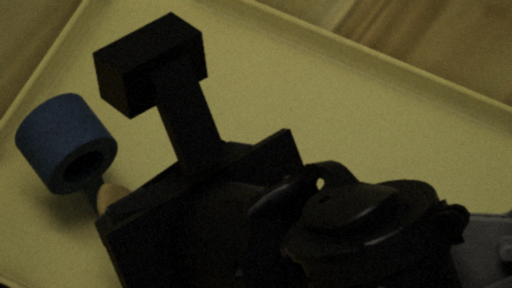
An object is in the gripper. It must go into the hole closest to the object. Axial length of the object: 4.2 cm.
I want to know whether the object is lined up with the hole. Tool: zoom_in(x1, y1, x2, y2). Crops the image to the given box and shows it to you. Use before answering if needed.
zoom_in(50, 120, 150, 220)
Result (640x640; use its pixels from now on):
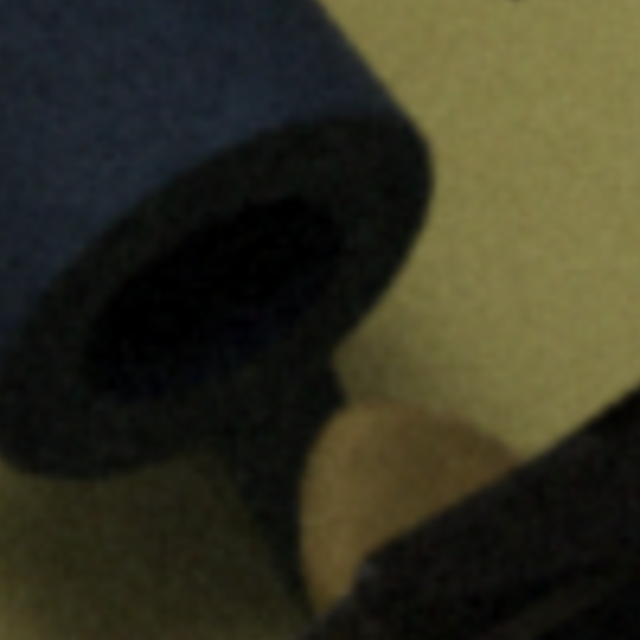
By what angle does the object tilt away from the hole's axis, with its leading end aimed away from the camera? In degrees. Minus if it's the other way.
-1
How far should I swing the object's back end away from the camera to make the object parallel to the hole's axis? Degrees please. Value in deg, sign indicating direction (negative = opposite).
-1
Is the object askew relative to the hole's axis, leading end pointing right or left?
right
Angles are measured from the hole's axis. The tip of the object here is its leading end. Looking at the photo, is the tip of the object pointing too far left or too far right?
It's pointing too far right.
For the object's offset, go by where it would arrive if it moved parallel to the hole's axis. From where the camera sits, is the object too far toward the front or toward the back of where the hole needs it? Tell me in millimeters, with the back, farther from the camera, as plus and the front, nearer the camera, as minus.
-3.4 mm
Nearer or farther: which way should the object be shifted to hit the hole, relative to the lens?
Farther
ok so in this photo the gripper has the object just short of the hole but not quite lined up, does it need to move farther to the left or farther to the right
farther to the left
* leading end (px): (349, 411)
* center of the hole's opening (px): (214, 299)
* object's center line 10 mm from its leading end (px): (412, 511)
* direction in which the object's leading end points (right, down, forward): [-0.52, -0.76, 0.40]
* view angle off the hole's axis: 63°
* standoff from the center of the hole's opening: 16.6 mm
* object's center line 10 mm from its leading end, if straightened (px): (420, 504)
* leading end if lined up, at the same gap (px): (329, 451)
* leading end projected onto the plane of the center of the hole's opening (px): (233, 259)
